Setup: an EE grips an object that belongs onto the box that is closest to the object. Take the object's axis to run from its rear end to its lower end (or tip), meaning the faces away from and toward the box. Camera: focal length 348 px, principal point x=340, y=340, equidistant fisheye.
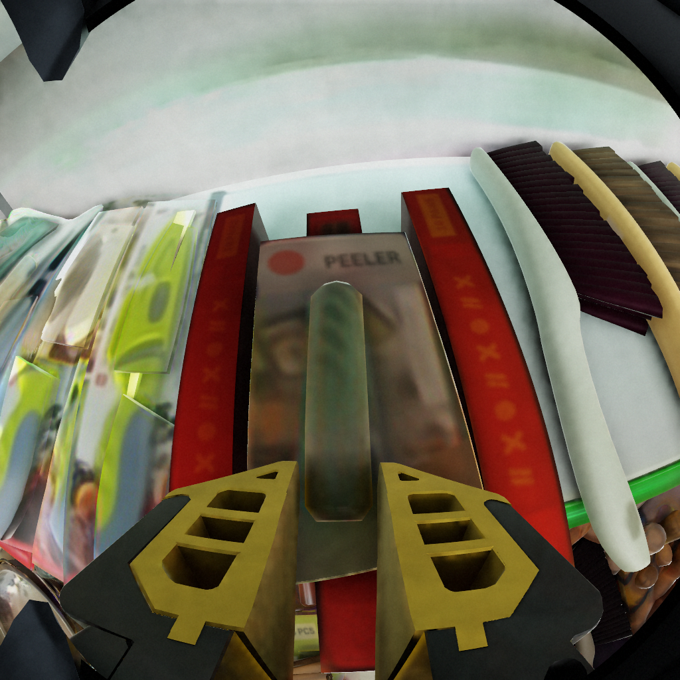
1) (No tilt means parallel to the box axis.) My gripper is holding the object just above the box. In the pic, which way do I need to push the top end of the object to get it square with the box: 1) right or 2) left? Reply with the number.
2
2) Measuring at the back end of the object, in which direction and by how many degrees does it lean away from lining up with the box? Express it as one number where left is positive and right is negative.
-7°
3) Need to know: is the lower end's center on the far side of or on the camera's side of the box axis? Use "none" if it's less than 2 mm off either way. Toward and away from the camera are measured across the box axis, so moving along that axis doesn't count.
none
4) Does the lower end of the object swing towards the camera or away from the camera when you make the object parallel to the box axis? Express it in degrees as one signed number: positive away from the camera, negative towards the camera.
-2
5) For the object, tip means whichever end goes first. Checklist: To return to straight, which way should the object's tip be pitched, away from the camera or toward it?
The tip should be pitched 2° toward the camera.
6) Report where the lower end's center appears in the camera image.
x=343, y=373
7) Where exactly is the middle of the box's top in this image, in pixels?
x=345, y=381
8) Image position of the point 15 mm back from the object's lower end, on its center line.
x=343, y=352
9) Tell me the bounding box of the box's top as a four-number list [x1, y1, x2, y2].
[304, 206, 416, 673]
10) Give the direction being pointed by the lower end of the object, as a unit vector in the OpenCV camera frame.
[0.00, 0.53, 0.85]
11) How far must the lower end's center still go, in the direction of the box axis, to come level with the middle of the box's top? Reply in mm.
6.4 mm
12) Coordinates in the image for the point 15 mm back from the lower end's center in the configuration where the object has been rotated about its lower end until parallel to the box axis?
x=337, y=352
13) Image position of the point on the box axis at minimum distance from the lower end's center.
x=343, y=373
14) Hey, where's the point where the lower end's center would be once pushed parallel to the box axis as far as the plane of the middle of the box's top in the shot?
x=345, y=381
